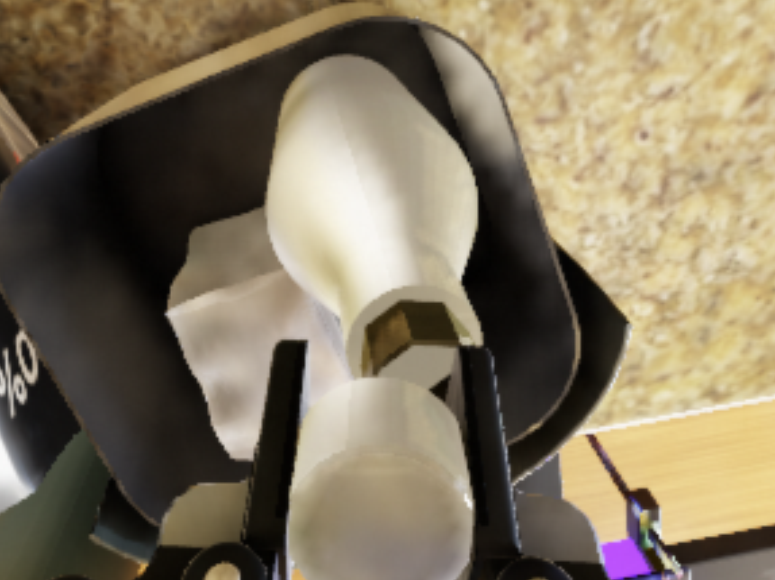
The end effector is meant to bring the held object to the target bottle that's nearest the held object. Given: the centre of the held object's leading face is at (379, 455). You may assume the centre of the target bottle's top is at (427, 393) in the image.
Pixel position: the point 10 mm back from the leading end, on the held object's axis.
(379, 491)

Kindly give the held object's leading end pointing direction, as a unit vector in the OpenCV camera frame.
[0.02, -0.20, 0.98]

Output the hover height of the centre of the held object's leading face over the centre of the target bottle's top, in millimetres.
13.3

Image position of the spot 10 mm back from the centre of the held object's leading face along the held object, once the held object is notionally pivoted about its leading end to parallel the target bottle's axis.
(386, 495)

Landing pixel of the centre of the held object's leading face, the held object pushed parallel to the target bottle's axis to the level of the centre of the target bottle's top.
(372, 410)

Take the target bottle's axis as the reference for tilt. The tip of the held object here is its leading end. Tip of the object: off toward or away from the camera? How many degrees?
Away, 6°

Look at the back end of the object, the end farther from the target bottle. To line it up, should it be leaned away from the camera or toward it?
Away

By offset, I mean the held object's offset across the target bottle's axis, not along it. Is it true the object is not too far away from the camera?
No

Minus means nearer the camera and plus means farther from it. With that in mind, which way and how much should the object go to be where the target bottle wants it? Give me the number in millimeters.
-1.0 mm

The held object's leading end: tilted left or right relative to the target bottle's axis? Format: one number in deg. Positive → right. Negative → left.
5

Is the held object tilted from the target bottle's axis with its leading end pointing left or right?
right
